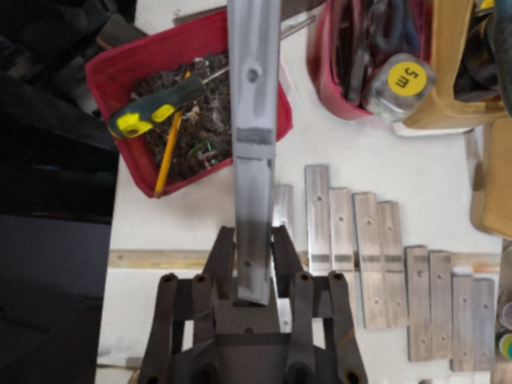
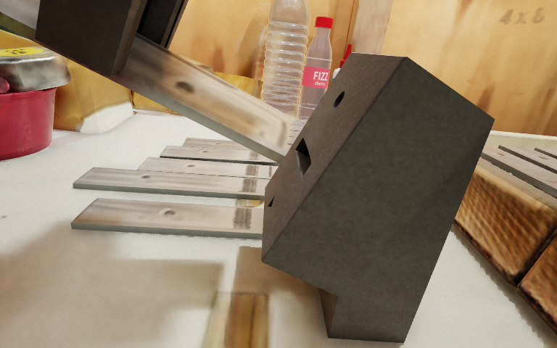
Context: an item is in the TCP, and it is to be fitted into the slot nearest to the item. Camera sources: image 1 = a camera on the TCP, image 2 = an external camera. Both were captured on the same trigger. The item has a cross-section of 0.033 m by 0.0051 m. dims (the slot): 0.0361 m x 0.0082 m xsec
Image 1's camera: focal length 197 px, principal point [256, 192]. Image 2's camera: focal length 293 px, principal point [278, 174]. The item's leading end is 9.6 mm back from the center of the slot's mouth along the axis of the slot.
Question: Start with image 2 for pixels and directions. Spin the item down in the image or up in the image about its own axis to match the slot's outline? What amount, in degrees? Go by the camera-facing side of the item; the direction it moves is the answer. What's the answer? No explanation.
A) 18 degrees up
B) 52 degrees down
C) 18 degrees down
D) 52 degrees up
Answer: A

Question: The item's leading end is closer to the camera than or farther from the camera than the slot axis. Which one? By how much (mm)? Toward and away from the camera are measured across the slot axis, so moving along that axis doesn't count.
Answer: Farther, 4 mm

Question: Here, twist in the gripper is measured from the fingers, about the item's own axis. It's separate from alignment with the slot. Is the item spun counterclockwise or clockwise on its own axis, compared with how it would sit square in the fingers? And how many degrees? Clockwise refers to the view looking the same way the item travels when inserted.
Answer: Clockwise, 17 degrees

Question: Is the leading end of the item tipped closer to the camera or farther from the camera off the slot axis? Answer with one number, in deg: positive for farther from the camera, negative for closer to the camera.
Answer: 1

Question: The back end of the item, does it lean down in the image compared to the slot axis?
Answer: Yes

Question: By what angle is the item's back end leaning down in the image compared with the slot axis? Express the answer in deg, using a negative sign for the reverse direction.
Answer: 2
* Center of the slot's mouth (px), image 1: [249, 303]
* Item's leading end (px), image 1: [253, 299]
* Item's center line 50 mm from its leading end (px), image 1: [253, 262]
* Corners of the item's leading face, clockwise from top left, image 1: [239, 293], [269, 301], [268, 305], [237, 297]
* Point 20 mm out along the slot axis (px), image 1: [249, 290]
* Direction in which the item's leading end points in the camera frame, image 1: [-0.01, 0.93, 0.38]
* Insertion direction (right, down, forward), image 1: [-0.03, 0.91, 0.40]
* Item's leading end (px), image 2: [286, 138]
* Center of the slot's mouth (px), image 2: [302, 155]
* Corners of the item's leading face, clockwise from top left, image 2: [292, 116], [285, 156], [279, 164], [287, 123]
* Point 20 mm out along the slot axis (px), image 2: [264, 133]
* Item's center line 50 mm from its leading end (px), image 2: [183, 84]
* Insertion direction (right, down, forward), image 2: [0.86, 0.46, 0.22]
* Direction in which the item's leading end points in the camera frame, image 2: [0.87, 0.43, 0.23]
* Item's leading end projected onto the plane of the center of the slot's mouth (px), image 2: [304, 148]
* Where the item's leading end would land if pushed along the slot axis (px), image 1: [253, 305]

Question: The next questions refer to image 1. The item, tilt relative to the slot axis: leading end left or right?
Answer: Right

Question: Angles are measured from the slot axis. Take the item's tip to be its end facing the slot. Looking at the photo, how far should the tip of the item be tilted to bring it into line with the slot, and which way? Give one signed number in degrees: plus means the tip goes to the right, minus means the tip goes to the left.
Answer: -2°
